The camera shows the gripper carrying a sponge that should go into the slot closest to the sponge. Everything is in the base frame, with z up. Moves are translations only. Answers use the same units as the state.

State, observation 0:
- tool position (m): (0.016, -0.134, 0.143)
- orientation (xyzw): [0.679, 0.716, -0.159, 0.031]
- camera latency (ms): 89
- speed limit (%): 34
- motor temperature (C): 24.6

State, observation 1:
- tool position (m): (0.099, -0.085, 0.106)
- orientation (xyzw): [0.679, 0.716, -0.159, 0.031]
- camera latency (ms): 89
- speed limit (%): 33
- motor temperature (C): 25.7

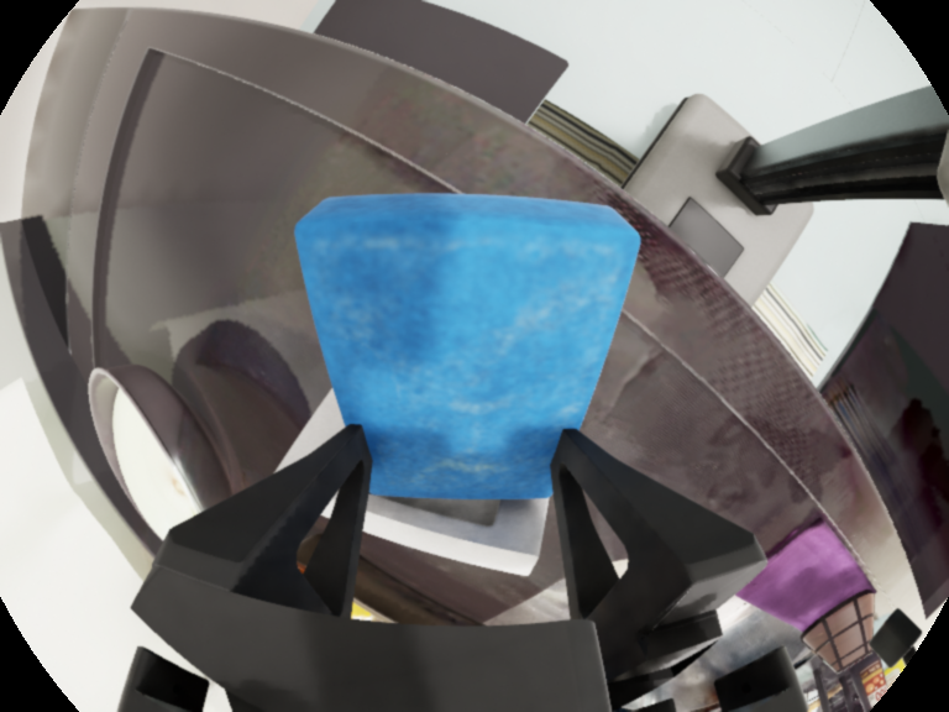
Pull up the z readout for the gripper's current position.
0.106 m
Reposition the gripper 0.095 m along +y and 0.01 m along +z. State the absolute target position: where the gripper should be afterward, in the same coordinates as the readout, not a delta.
(0.099, 0.010, 0.116)
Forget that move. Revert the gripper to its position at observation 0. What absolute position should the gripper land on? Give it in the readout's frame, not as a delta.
(0.016, -0.134, 0.143)
